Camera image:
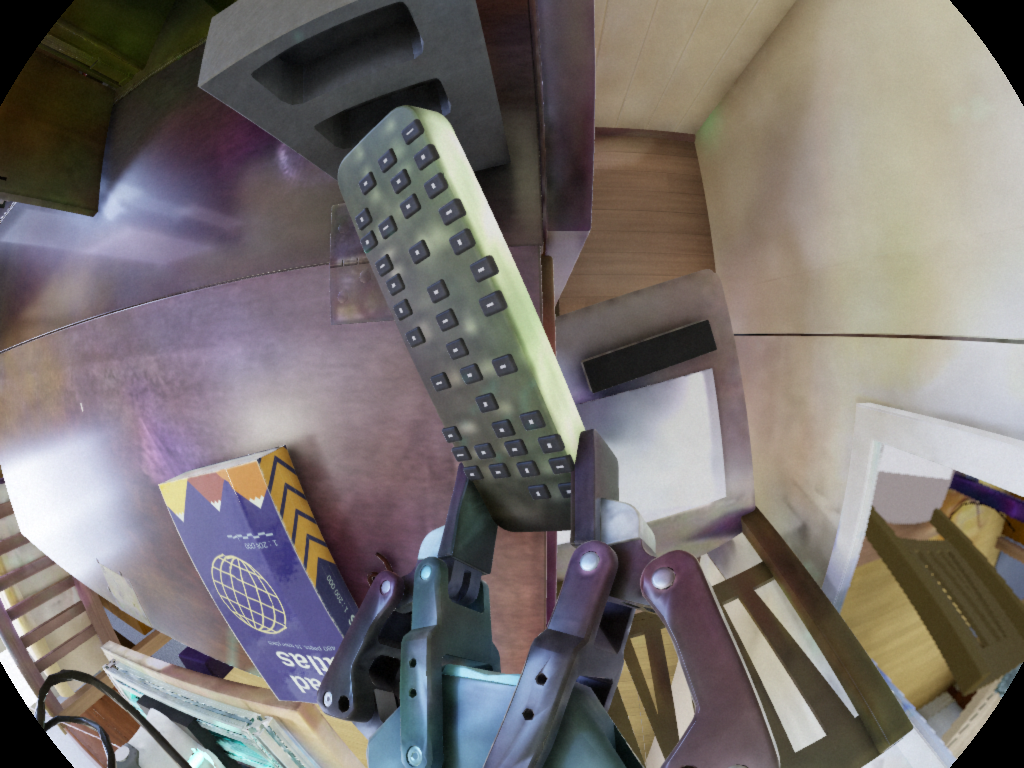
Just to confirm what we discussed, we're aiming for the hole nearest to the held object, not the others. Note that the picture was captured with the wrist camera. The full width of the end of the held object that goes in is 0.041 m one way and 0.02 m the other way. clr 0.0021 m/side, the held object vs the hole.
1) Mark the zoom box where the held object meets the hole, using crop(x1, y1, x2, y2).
crop(80, 30, 700, 650)
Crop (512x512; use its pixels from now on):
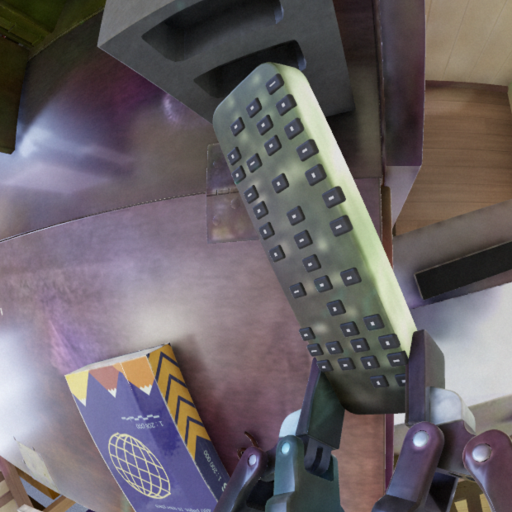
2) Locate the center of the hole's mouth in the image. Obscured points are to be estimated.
[251, 71]
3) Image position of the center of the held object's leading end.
[251, 87]
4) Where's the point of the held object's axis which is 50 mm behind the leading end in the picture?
[298, 195]
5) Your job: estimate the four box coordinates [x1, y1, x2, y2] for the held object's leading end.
[213, 59, 289, 111]
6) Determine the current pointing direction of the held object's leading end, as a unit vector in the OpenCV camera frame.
[-0.40, -0.90, -0.18]
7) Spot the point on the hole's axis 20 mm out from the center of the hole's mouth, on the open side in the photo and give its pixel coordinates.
[256, 110]
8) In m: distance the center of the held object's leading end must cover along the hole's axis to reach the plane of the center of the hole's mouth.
0.010 m
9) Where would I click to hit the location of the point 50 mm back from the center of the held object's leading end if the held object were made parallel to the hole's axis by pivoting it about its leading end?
[270, 202]
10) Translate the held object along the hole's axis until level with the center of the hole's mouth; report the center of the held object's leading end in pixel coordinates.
[249, 68]
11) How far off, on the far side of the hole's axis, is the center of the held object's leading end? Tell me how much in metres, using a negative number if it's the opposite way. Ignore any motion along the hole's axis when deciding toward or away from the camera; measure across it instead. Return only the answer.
-0.002
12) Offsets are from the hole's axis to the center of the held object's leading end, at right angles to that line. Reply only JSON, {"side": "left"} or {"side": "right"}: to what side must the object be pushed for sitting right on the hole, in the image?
{"side": "right"}
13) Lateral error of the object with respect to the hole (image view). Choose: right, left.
Left
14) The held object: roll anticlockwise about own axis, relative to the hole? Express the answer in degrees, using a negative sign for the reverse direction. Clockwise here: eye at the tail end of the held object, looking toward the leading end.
28
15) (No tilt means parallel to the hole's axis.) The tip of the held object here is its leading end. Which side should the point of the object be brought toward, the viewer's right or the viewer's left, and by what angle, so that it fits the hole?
The viewer's right, 12°
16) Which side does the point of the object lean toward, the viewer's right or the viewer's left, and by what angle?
The viewer's left, 12°
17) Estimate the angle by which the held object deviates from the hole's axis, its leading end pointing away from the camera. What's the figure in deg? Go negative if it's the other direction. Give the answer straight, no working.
-3
